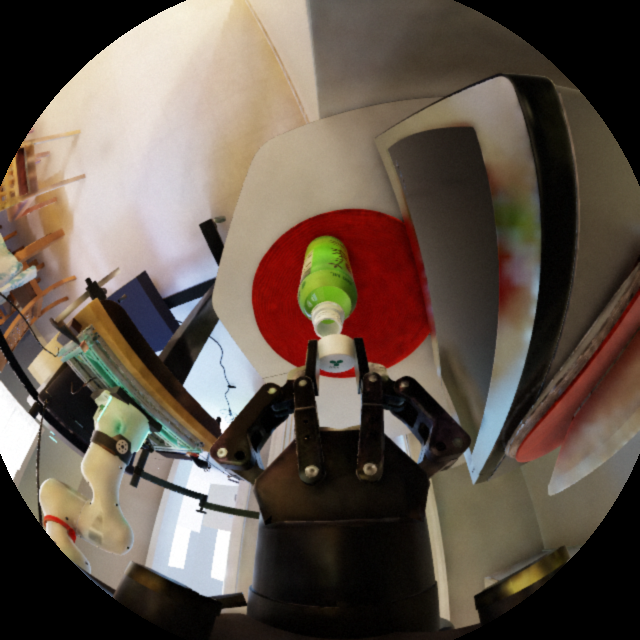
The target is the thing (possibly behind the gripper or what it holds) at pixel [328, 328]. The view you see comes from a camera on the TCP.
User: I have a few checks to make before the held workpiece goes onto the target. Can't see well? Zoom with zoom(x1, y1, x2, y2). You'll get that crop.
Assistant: zoom(290, 280, 390, 380)
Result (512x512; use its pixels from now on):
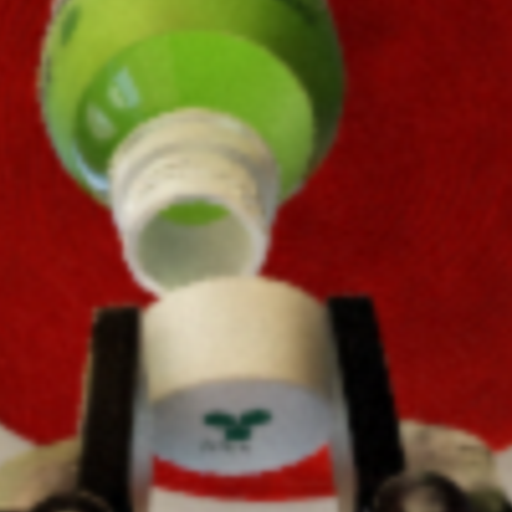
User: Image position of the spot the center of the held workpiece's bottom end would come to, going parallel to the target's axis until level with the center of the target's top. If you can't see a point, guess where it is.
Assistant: (227, 214)
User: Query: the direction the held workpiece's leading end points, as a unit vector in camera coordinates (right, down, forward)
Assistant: [0.00, -0.77, 0.64]
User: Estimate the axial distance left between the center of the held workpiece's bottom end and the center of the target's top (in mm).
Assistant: 30.9 mm
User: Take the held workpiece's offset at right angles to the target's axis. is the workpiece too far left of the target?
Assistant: no
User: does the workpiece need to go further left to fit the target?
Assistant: yes
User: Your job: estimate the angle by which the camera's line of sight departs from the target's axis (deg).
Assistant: 37 degrees
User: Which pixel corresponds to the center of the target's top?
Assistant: (195, 250)
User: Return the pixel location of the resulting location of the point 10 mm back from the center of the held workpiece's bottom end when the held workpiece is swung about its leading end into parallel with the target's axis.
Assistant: (236, 376)
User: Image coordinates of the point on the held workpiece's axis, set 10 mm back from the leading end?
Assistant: (236, 387)
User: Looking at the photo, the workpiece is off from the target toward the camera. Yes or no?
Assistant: Yes
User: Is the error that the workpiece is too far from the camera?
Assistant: No
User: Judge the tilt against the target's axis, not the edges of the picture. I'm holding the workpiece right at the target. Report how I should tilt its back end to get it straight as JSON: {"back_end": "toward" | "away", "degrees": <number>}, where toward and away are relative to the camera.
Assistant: {"back_end": "toward", "degrees": 15}
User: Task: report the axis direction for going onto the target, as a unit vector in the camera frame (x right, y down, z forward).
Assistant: [0.02, -0.57, 0.82]
